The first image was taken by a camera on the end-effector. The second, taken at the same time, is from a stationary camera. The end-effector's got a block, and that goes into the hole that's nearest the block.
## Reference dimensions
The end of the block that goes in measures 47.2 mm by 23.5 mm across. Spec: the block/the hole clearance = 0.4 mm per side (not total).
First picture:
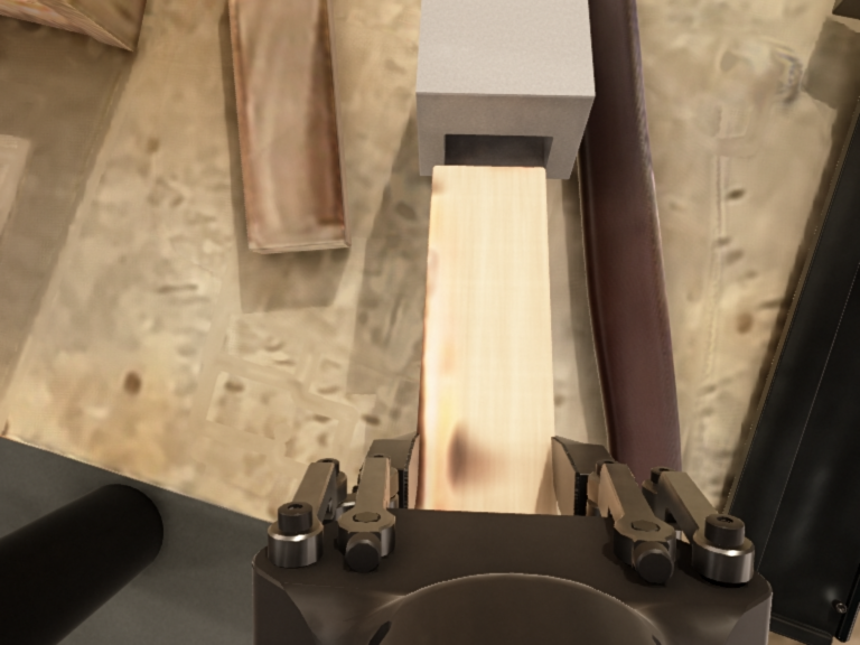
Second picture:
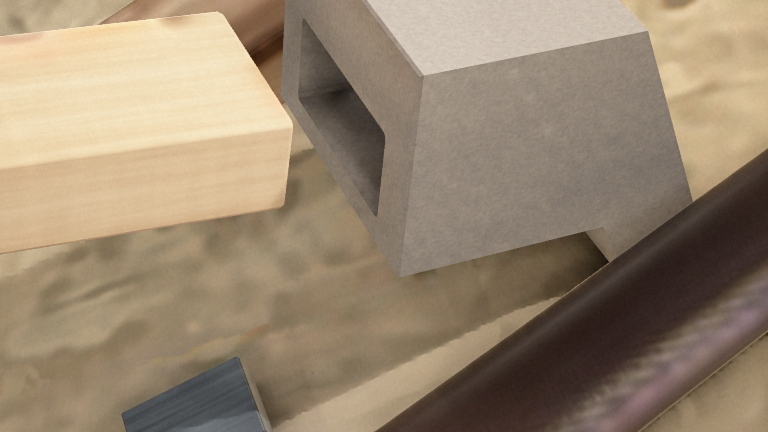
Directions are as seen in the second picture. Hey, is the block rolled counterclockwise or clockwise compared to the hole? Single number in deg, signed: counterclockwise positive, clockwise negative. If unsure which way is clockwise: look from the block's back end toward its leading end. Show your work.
Across its leading end, its midline runs from (249, 148) to (257, 63)
Matched to the hole, that would run from (248, 147) to (257, 64)
So it's rolled about 2° counterclockwise
Answer: 2

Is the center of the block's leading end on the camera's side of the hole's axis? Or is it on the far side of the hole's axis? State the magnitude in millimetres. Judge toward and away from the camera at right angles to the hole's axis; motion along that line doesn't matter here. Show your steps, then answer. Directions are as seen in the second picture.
The second picture: leading end at (253, 106), hole at (339, 115)
The first picture: leading end at (487, 183), hole at (496, 152)
Let g be the gap along the axis, d the offset away from the second picture's camera, and s the offset downward in the second picture
s ≈ -5.9 mm
In the second picture it looks 18.7 mm out along the axis: 0.94 g + 0.35 d = 18.7
In the first picture it looks -3.8 mm across the axis (right is positive): -0.82 d + 0.57 s = -3.8
Solving: g = 19.7 mm, d = 0.5 mm
Answer: 0.5 mm to the far side

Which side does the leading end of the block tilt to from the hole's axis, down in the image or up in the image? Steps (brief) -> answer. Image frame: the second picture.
Leading end at (253, 106)
50 mm back along its center line: (34, 136)
If it were straight, that would be at (35, 150)
The difference has a component of 13.3 px up in the image
At about 4.67 px/mm, that's 13.3 / 4.67 = 2.8 mm
Its back end leans asin(2.8 / 50) = 3° that way, so its leading end points down in the image
Answer: Down

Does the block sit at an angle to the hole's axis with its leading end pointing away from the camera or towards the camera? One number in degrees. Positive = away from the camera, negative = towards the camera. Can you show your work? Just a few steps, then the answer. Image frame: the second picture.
Leading end at (253, 106)
50 mm back along its center line: (34, 136)
If it were straight, that would be at (35, 150)
The difference has a component of 1.3 px towards the camera
At about 0.79 px/mm, that's 1.3 / 0.79 = 1.6 mm
Its back end leans asin(1.6 / 50) = 2° that way, so its leading end points away from the camera
Answer: 2

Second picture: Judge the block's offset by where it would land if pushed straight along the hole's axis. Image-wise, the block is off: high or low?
High

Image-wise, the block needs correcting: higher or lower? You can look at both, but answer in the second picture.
Lower
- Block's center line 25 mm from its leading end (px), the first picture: (487, 230)
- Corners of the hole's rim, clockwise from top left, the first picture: (443, 133), (553, 136), (545, 170), (443, 167)
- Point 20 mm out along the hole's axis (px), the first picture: (496, 189)
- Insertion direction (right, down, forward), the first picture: [0.04, -0.92, 0.39]
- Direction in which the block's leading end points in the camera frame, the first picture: [0.05, -0.89, 0.45]
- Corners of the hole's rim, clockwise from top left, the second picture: (302, 16), (385, 135), (377, 219), (297, 98)
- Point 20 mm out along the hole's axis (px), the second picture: (258, 132)
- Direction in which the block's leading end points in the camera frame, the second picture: [0.91, -0.16, 0.39]
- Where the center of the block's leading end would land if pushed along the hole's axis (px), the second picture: (333, 90)
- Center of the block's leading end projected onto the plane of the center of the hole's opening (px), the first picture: (488, 146)

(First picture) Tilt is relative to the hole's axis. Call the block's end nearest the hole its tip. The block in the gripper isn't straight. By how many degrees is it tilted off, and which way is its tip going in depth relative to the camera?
4°, tip away from the camera

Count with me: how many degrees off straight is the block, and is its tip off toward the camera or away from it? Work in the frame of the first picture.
4 degrees, away from the camera.
